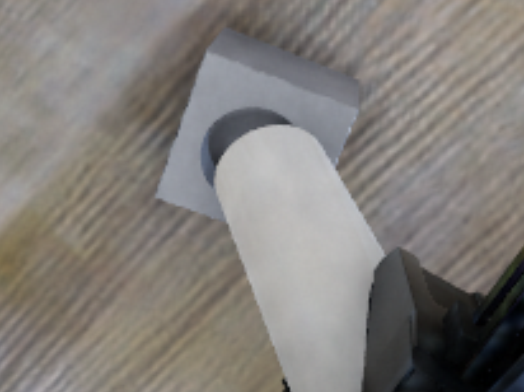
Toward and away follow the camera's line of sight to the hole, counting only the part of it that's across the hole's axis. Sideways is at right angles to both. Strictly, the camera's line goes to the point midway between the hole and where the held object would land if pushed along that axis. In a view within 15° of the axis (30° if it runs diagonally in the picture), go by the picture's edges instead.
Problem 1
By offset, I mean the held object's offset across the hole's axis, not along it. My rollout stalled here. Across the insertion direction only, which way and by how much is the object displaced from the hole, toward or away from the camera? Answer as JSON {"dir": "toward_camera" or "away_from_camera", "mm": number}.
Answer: {"dir": "toward_camera", "mm": 6.0}

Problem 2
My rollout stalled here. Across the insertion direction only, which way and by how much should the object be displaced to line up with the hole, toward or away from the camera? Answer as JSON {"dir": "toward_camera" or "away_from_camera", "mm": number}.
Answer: {"dir": "away_from_camera", "mm": 6.0}

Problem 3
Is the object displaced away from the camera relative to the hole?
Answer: No

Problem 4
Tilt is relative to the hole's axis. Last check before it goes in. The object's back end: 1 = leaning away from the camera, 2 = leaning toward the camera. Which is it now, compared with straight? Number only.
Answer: 1

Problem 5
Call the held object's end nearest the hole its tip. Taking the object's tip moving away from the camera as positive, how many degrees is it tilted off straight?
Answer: -7°

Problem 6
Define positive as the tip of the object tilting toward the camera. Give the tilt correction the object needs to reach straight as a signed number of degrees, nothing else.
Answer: -7

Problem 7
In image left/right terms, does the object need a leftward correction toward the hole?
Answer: Yes

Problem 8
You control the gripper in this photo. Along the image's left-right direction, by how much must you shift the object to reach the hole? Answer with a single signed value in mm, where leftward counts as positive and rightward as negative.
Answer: +5.8 mm

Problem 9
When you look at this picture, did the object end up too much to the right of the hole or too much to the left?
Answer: right

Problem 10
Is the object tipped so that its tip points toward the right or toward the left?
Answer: Its tip points toward the left.

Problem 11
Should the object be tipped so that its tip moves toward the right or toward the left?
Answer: Its tip should move toward the right.
